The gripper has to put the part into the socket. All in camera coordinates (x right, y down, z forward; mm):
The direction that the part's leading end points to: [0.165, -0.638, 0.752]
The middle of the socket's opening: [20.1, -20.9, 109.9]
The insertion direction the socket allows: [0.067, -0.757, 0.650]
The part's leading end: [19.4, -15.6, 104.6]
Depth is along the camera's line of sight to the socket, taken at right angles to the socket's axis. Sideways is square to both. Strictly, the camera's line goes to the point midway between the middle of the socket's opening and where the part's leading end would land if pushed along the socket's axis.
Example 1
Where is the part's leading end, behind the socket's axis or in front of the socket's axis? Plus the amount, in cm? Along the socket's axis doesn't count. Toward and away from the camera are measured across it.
0.1 cm in front

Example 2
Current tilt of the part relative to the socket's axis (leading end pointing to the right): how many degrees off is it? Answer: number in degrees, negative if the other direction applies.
4

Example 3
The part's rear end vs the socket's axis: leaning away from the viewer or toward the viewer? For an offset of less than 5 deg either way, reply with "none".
toward
